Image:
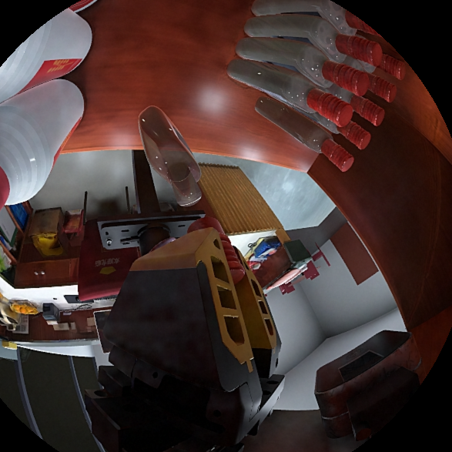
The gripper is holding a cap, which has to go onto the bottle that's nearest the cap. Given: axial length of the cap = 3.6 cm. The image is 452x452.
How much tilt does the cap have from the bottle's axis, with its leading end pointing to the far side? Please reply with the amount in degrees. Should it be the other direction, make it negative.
8.1
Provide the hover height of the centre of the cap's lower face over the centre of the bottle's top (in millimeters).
29.6 mm
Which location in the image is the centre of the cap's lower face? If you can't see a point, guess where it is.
(203, 229)
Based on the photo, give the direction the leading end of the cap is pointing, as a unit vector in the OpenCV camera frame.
[-0.29, -0.71, 0.64]
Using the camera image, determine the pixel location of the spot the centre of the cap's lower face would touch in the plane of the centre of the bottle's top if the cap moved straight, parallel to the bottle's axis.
(189, 196)
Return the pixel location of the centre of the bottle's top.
(189, 197)
